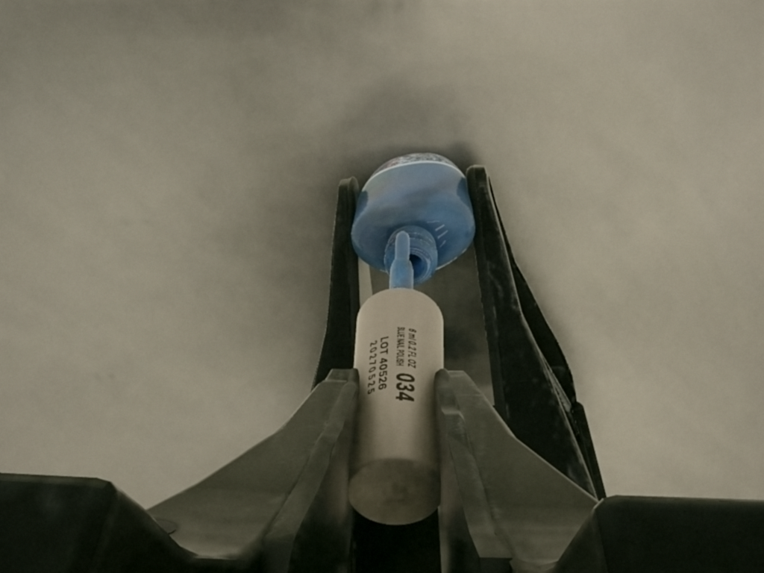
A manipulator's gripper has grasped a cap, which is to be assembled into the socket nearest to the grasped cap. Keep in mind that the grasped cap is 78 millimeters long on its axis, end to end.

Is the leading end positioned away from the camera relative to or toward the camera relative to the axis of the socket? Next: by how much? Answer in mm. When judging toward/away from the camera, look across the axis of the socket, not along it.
9.8 mm toward
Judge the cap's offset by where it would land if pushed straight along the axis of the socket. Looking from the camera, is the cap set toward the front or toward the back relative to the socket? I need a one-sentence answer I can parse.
It is set toward the front.
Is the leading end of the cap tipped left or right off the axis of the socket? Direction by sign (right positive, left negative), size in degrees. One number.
-1
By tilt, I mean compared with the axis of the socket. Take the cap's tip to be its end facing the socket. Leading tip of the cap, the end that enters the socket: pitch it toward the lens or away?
Away
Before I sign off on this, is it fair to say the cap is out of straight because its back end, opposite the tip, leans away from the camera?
Yes
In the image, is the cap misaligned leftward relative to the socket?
Yes
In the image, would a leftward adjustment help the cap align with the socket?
No
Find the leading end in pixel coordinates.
(402, 233)
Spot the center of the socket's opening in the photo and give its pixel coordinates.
(410, 266)
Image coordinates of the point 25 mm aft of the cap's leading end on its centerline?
(400, 296)
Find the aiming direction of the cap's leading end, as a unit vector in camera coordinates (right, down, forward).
[0.04, -0.56, 0.83]
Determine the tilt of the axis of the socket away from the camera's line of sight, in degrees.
27
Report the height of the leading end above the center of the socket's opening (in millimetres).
3.3
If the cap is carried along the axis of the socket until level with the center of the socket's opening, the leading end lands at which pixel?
(403, 227)
